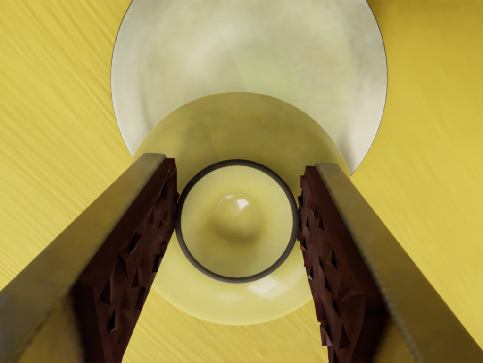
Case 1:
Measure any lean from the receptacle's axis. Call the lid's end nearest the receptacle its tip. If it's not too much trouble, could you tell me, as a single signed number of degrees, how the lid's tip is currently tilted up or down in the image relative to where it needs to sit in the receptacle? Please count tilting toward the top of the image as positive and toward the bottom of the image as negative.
-19°

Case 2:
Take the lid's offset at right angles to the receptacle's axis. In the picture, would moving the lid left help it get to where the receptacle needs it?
No

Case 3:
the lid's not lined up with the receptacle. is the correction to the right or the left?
to the right

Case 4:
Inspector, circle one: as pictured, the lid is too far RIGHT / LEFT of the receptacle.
Left

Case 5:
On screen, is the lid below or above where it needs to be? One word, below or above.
below

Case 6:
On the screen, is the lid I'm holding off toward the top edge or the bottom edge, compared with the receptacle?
bottom

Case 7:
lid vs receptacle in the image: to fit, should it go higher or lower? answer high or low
high
